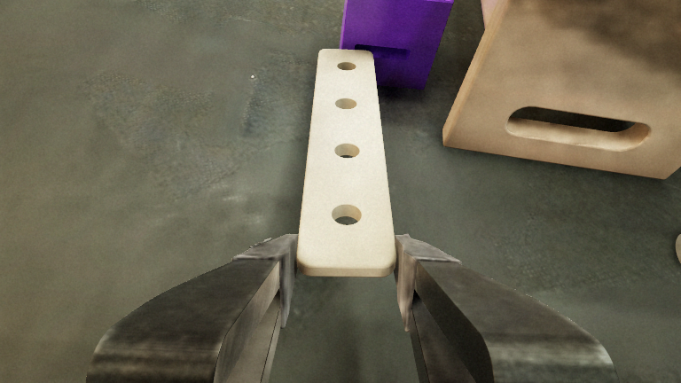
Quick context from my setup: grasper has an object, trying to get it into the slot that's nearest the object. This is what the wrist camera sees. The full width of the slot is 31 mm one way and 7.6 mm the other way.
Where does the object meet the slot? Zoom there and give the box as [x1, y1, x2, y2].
[180, 30, 450, 300]
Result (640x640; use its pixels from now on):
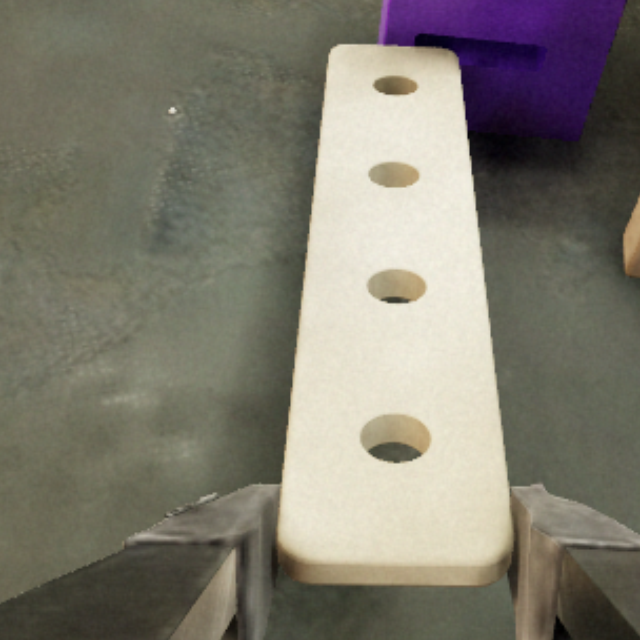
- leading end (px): [392, 56]
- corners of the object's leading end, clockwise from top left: [335, 41], [449, 45], [447, 71], [335, 67]
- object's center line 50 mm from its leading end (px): [392, 164]
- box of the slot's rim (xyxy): [411, 32, 548, 72]
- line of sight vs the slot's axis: 38 degrees
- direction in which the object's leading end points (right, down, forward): [0.01, -0.66, 0.75]
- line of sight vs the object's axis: 24 degrees
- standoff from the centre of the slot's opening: 1.1 mm
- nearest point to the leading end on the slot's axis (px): [479, 56]
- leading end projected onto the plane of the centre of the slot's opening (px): [392, 53]
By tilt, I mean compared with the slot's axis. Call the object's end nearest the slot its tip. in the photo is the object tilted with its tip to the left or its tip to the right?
left
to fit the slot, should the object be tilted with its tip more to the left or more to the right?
right
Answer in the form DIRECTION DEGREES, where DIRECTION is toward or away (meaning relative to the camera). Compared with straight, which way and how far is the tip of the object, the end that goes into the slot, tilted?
away 14
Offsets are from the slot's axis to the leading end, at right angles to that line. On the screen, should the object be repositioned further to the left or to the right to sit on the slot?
It should be repositioned further to the right.
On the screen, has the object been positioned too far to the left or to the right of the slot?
It has been positioned too far to the left.
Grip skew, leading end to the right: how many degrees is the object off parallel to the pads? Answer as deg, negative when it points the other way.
-1
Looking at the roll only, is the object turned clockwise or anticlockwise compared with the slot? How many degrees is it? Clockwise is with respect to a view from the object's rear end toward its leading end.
anticlockwise, 4 degrees
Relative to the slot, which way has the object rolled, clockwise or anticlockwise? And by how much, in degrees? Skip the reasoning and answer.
anticlockwise, 4 degrees
